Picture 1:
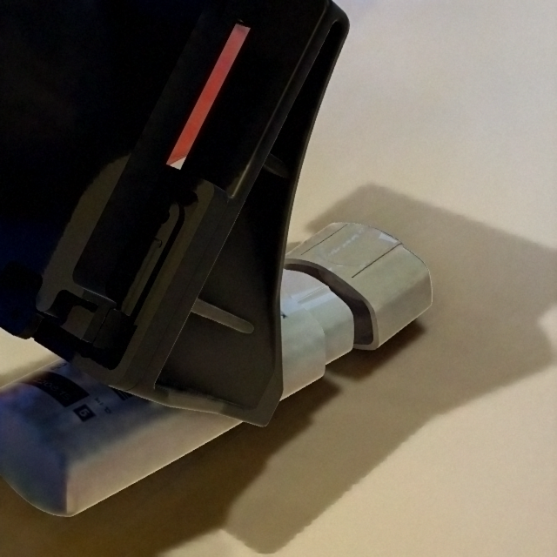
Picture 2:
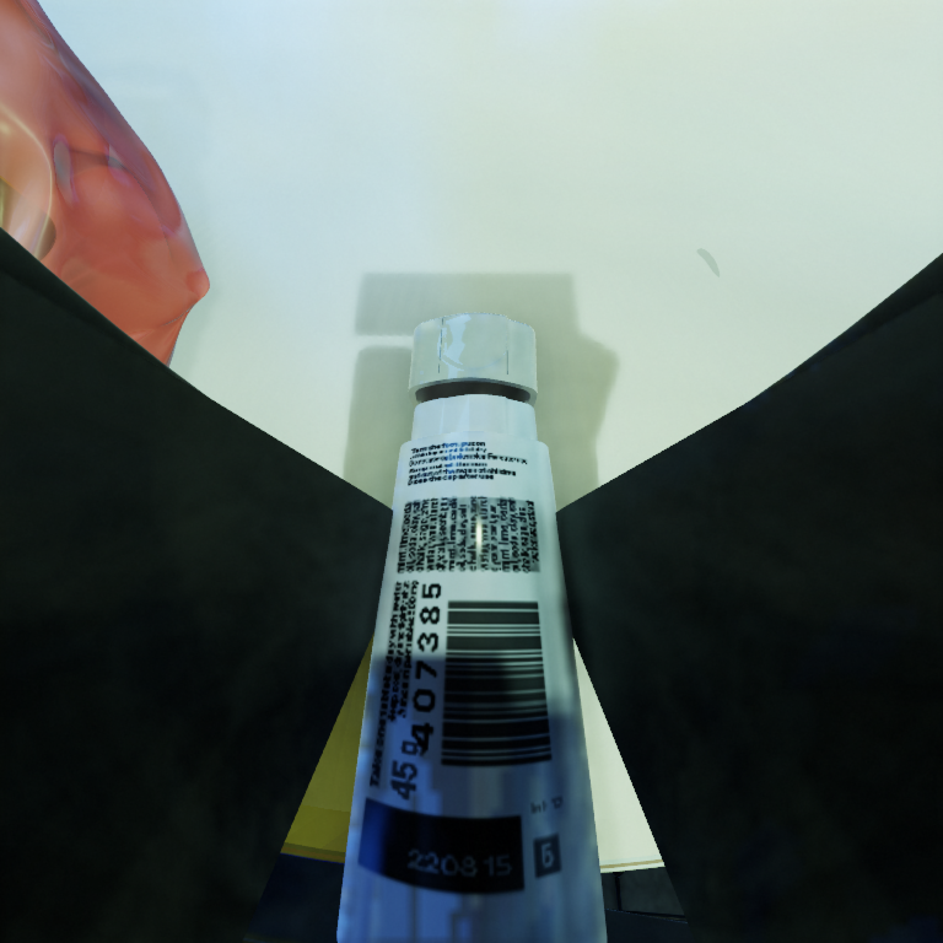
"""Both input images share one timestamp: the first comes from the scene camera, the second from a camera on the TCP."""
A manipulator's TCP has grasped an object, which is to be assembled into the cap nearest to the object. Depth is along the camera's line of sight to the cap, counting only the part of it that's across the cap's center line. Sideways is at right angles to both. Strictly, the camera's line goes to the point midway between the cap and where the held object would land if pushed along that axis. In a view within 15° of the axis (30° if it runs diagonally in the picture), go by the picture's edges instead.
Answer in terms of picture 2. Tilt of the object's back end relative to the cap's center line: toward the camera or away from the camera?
Toward

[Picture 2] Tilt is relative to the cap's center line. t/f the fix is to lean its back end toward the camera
false

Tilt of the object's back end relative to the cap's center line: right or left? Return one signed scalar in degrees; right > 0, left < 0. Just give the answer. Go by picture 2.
1

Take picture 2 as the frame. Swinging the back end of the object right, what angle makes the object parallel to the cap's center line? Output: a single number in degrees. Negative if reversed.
-1

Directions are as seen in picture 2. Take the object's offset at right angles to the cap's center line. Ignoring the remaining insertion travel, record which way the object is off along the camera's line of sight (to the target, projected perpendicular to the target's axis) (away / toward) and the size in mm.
Toward, 4 mm

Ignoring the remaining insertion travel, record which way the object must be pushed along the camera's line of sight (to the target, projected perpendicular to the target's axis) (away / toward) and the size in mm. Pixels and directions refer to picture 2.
Away, 4 mm
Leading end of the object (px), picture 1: (306, 309)
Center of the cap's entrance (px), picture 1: (325, 303)
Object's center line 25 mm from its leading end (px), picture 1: (249, 339)
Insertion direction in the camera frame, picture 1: [0.71, -0.49, 0.51]
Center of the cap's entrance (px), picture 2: (472, 402)
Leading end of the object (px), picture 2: (474, 419)
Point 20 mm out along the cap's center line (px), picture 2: (471, 453)
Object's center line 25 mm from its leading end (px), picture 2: (474, 486)
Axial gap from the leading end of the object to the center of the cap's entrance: 9 mm
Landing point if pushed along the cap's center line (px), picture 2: (474, 397)
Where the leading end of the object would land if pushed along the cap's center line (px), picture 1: (325, 295)

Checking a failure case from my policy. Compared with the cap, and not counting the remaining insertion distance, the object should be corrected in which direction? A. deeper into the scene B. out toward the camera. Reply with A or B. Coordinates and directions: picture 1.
A

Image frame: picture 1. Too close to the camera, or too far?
Too close.
